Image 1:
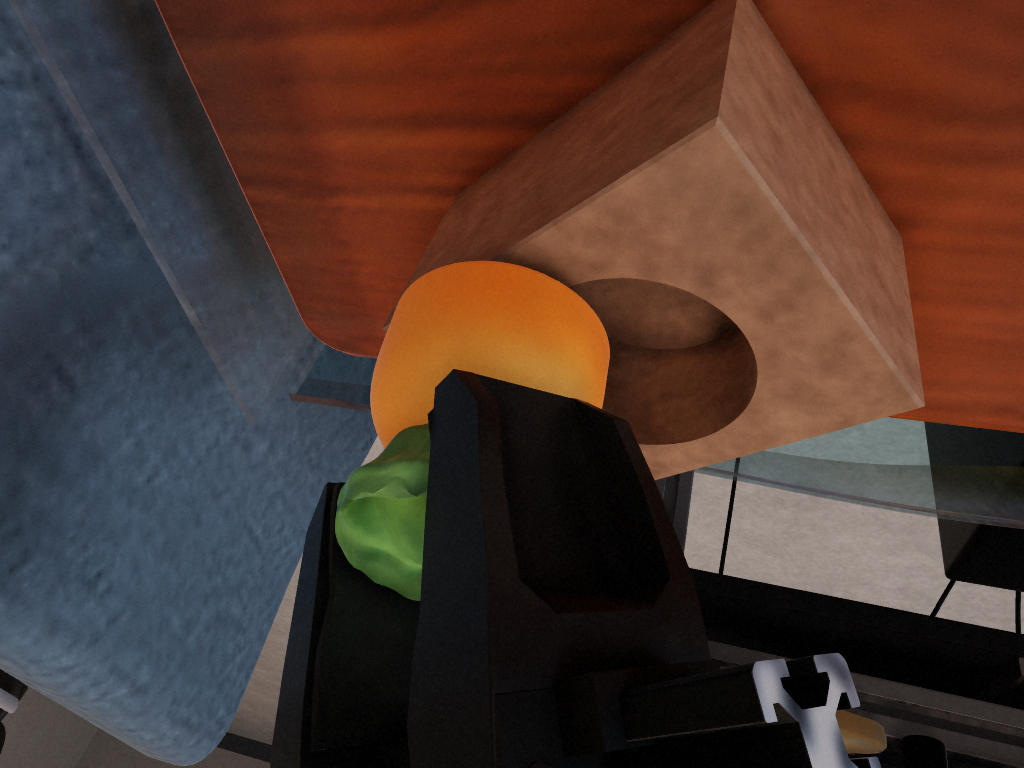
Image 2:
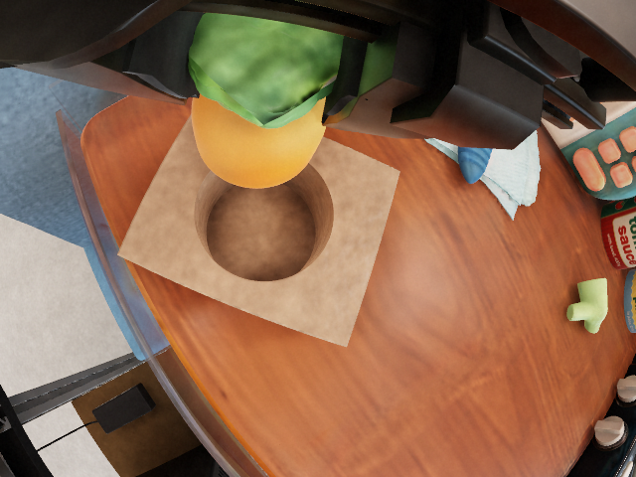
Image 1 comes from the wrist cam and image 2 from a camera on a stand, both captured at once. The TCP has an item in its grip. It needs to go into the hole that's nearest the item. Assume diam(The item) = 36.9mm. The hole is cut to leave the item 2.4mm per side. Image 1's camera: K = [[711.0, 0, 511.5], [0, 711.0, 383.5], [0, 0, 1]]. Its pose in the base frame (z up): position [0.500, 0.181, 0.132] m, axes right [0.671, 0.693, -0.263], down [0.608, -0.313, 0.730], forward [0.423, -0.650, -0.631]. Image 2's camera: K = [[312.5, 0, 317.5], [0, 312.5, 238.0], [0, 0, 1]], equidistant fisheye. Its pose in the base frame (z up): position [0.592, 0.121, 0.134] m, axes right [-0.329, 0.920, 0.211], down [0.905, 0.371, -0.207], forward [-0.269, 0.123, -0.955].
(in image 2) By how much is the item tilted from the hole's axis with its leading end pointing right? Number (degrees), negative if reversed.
-2
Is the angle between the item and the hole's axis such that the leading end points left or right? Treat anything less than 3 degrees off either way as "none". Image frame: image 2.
none
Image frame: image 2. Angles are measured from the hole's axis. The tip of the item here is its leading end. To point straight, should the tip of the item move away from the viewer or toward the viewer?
toward
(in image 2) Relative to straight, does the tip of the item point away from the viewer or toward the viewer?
away
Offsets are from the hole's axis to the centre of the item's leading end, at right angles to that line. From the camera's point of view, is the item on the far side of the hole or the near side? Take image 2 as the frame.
The far side
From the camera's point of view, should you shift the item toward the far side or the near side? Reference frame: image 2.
The near side
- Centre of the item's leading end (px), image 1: (502, 339)
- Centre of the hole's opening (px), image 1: (632, 370)
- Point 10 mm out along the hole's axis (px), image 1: (623, 413)
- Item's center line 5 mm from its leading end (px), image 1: (496, 361)
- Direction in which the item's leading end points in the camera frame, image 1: [0.18, -0.75, 0.64]
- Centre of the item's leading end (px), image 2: (256, 132)
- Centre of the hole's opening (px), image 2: (264, 209)
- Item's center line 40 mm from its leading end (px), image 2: (271, 43)
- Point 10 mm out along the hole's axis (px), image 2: (266, 198)
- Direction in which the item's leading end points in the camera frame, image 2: [-0.24, 0.12, 0.96]
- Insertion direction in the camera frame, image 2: [-0.21, 0.21, 0.96]
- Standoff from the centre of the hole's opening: 4.9 mm
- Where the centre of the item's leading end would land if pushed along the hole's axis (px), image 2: (256, 140)
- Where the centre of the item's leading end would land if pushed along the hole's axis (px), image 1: (509, 320)
